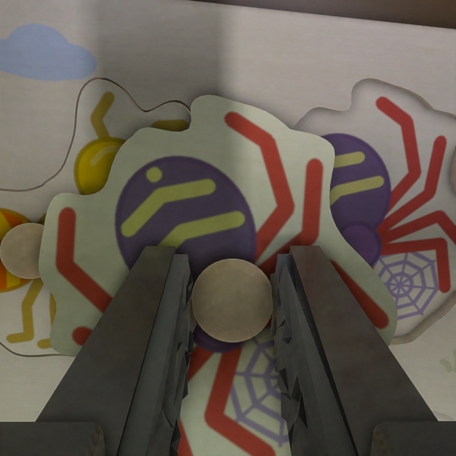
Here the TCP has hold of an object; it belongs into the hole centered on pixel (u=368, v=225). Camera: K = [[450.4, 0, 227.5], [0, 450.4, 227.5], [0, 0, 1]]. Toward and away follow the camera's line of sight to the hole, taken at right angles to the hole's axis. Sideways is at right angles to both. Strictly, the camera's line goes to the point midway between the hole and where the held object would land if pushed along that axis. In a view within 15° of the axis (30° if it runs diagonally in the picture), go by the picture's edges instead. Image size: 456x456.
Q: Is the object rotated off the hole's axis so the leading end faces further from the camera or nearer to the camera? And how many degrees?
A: Further, 20 degrees
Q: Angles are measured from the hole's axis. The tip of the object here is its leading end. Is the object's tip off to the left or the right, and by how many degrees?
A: The left, 12°
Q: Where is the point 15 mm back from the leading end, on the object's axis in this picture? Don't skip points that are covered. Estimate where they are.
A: (221, 273)
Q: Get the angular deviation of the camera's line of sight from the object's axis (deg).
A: 3 degrees
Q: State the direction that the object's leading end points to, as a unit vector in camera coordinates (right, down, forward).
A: [-0.01, 0.16, 0.99]
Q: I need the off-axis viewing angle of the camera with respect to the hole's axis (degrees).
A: 22 degrees
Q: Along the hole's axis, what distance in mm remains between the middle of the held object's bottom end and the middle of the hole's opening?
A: 29 mm
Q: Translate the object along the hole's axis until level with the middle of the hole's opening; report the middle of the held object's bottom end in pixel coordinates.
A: (223, 234)
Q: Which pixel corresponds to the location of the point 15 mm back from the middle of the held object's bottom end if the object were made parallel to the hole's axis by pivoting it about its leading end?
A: (220, 315)
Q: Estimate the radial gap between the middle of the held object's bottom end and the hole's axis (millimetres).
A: 35 mm
